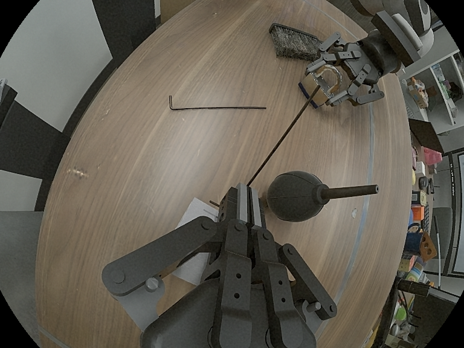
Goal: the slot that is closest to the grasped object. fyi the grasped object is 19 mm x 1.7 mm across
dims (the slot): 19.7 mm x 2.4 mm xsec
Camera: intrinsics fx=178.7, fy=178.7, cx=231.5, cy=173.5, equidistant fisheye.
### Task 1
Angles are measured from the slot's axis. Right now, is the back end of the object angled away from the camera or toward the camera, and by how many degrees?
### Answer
Toward the camera, 14 degrees
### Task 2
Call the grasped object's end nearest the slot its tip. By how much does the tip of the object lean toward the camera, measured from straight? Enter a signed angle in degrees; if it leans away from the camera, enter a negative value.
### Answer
-14°
